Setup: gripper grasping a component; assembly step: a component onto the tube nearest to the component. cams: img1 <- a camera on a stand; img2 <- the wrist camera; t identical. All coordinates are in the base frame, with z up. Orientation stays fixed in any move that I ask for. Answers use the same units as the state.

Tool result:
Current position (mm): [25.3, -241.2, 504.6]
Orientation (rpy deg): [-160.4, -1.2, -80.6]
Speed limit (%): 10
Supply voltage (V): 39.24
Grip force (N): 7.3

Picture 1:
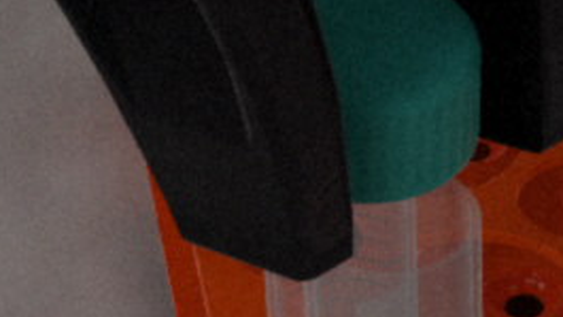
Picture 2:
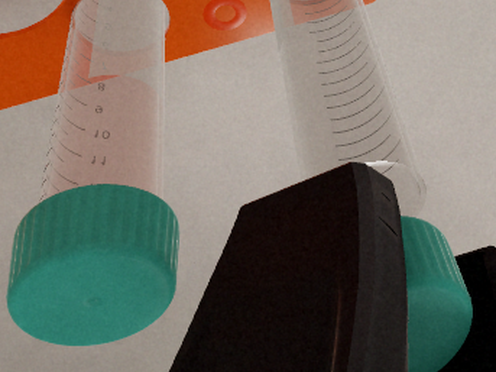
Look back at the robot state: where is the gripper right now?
[25.3, -241.2, 504.6]
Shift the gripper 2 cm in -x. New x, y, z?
[5.3, -241.2, 504.6]
